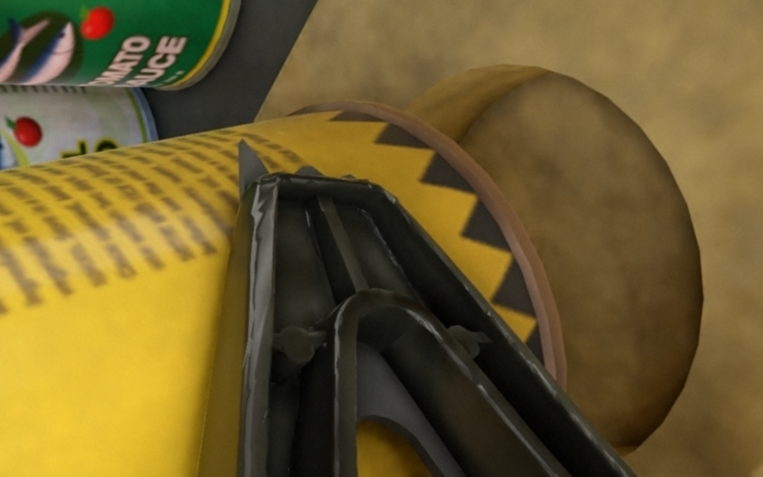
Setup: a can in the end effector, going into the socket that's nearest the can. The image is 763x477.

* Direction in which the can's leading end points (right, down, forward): [0.74, -0.17, 0.65]

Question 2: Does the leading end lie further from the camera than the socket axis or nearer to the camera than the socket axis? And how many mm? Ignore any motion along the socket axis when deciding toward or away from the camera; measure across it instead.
Further, 3.2 mm

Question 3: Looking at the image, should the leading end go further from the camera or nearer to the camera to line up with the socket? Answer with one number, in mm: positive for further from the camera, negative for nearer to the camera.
-3.2
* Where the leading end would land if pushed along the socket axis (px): (487, 298)

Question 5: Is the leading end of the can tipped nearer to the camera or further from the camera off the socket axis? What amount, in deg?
Nearer, 3 deg

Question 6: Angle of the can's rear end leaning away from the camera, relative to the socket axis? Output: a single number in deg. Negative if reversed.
3

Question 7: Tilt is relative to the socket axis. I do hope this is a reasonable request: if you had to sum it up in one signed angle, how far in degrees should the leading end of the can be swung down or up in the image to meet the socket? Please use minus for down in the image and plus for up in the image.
-7°

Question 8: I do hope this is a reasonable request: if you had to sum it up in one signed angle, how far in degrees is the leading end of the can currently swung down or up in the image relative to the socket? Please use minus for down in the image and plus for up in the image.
+7°
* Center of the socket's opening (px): (501, 271)
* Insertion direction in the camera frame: [0.74, -0.03, 0.67]

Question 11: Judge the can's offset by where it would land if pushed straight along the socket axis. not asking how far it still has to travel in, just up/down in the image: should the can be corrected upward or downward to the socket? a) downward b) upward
b

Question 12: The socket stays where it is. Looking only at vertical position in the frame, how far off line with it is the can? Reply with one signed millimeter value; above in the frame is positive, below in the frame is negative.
-3.2 mm
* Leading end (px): (373, 322)
